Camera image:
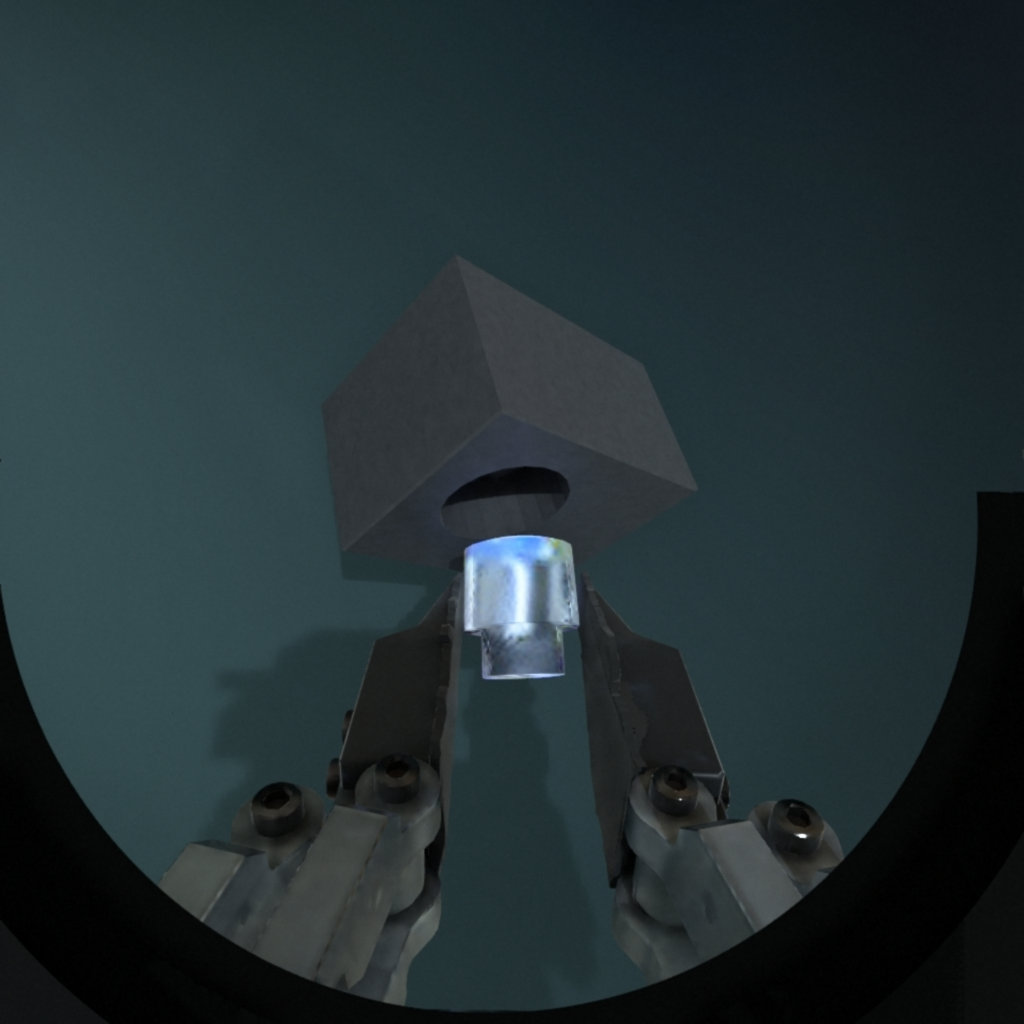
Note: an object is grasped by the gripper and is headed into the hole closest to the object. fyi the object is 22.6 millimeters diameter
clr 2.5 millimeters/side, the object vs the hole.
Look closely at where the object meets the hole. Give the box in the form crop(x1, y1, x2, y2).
crop(280, 410, 620, 750)
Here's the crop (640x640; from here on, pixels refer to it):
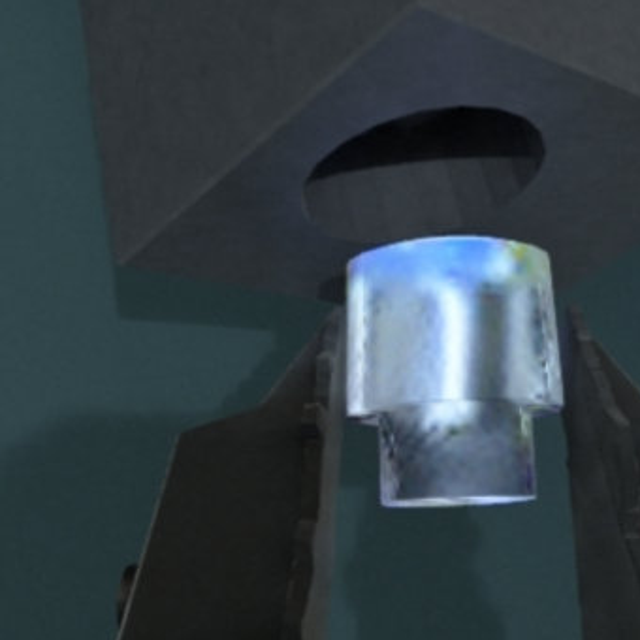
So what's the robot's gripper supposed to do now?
Swing the object's back end 12° right and 12° to the near side, pivoting on its leading end. Move the object 0.2 cm to the near side. Then guide it straight in.
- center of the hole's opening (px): (424, 179)
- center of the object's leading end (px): (447, 255)
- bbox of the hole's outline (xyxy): [300, 105, 544, 243]
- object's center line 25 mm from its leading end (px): (458, 490)
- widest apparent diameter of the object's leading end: 203 px
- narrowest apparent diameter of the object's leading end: 49 px
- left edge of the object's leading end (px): (346, 261)
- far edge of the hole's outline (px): (439, 234)
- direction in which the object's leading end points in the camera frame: [-0.05, -0.96, 0.28]
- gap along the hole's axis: 0.9 cm
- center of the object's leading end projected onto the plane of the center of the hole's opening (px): (428, 188)
